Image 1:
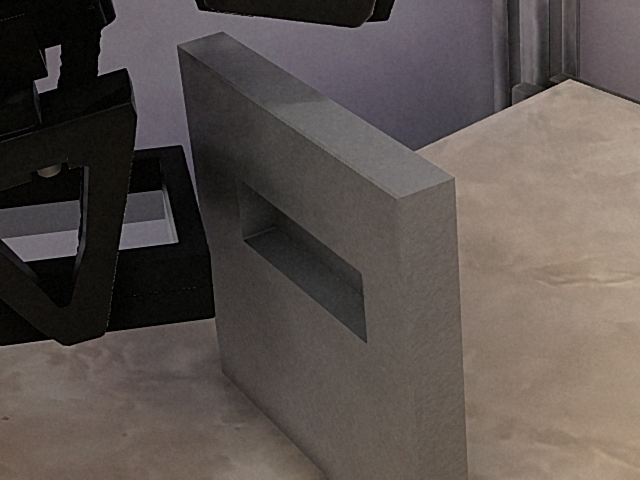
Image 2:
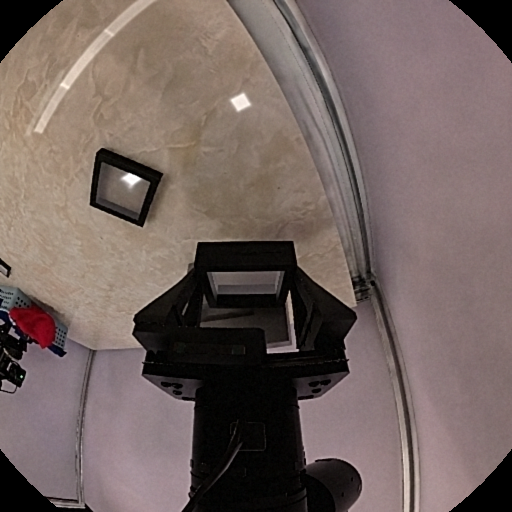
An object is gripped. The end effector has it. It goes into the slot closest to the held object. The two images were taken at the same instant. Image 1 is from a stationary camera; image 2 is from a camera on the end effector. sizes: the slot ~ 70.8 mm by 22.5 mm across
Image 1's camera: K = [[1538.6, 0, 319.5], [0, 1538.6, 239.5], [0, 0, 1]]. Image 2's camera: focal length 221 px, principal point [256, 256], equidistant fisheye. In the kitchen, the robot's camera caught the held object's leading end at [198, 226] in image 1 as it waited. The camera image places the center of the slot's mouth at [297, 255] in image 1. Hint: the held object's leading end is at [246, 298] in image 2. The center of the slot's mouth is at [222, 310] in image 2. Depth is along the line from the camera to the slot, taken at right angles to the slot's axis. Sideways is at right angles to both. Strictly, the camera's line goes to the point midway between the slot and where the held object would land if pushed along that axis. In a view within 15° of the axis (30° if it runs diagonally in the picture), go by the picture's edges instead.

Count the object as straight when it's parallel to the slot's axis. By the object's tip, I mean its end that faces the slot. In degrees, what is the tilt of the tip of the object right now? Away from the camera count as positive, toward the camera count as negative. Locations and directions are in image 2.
+14.8°

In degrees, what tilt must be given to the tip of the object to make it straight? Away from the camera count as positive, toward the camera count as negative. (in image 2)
-14.8°

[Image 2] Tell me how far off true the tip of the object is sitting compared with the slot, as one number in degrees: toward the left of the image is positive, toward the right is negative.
13.8°

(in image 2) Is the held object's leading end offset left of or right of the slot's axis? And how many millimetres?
26 mm right

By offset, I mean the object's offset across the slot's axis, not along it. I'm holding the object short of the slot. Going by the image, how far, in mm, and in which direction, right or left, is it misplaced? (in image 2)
26 mm, right

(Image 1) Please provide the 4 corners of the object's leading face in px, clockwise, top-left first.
[182, 143], [210, 251], [216, 319], [187, 204]

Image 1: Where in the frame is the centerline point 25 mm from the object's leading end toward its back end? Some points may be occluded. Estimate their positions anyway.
[113, 237]

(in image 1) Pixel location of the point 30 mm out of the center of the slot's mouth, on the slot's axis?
[203, 290]

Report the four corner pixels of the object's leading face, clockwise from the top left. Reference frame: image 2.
[210, 288], [282, 287], [284, 307], [209, 308]

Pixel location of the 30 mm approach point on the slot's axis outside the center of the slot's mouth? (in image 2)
[208, 296]

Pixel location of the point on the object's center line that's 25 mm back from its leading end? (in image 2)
[246, 285]

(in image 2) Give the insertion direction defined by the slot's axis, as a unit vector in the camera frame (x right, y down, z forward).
[0.32, 0.60, 0.73]

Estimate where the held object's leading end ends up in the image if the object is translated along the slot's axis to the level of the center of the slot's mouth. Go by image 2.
[251, 305]

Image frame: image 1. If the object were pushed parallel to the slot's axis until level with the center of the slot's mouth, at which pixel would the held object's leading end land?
[242, 210]
